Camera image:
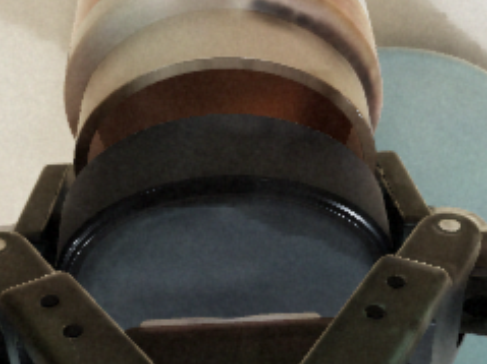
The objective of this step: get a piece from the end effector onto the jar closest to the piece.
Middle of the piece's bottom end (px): (225, 230)
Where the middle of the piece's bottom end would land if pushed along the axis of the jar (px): (225, 220)
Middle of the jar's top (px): (227, 177)
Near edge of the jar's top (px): (224, 55)
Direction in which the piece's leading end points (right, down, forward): [-0.07, -0.76, 0.64]
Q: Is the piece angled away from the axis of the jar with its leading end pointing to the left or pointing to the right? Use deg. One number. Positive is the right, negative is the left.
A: -1
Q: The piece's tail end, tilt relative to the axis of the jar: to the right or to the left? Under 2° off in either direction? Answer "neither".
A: neither
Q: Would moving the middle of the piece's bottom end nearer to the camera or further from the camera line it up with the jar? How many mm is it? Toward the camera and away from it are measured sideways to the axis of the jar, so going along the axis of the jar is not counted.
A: 15 mm nearer
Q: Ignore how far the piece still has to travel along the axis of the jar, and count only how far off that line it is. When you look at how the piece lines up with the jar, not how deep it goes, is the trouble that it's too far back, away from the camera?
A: Yes
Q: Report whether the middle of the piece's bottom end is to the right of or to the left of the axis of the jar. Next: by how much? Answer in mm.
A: 1 mm left
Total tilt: 1°
